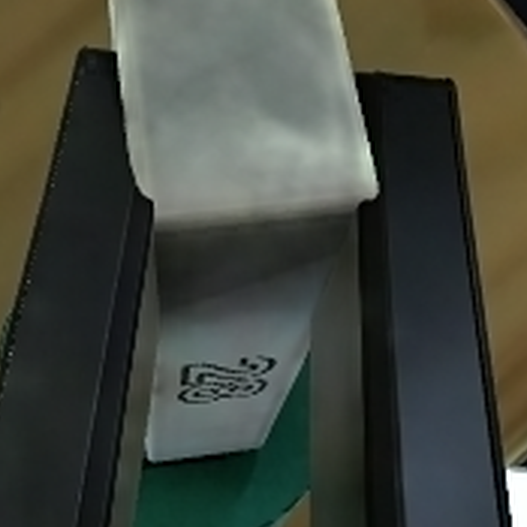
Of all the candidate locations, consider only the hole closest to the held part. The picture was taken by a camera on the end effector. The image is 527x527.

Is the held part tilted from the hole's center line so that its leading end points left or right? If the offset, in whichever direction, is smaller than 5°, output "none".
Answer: none
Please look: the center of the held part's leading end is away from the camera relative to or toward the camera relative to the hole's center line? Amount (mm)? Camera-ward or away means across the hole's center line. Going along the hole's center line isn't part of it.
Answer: Away, 0.3 mm
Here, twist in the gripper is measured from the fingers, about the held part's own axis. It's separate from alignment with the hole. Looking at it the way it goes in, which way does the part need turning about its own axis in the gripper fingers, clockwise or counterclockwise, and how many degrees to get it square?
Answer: 13° clockwise
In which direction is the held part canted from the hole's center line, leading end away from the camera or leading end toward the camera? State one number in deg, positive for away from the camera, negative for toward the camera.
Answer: 1
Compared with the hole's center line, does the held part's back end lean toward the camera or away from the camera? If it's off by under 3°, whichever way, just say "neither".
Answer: neither
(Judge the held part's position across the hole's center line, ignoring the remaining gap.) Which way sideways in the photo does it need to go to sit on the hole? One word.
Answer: left
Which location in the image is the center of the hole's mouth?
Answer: (173, 365)
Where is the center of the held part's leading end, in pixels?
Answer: (194, 360)
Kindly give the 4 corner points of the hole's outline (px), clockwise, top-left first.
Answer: (107, 279), (221, 268), (245, 457), (120, 471)
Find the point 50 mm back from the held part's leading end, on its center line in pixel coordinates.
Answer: (213, 203)
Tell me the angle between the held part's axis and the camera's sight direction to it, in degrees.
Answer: 15°
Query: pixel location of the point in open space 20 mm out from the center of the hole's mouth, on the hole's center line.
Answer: (175, 315)
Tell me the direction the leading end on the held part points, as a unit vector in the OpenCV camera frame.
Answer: [-0.07, 0.46, 0.89]
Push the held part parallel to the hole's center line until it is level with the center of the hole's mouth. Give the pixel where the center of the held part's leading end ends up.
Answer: (194, 363)
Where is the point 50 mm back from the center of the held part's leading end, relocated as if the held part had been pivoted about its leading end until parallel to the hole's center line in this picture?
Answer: (209, 195)
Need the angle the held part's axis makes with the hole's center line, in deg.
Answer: 1°
